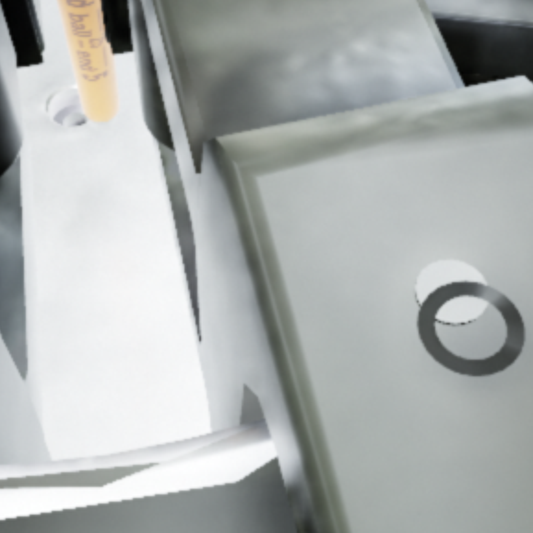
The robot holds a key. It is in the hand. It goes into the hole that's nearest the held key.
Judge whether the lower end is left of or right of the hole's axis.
Right

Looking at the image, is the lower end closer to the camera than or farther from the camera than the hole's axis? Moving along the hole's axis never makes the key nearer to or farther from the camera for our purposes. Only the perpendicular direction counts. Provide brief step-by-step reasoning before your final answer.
Lower end at (104, 122), hole at (72, 105)
Gap along the axis ≈ 14.6 mm
Pushed straight in, it lands at (110, 163)
Its miss has a component of 63.5 px closer to the camera
Scale that way ≈ 3.35 px/mm
Offset = 63.5 / 3.35 = 19.0 mm
So: Closer

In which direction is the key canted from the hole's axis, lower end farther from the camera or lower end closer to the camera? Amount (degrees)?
Farther, 21°

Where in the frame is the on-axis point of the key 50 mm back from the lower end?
(85, 22)

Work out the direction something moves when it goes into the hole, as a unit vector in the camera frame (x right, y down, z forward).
[0.05, 0.54, 0.84]

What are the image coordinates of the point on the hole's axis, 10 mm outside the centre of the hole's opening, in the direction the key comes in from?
(67, 76)

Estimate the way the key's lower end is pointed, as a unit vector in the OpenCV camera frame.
[0.00, 0.21, 0.98]

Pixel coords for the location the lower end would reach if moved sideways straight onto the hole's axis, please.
(64, 62)

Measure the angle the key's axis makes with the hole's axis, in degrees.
21°
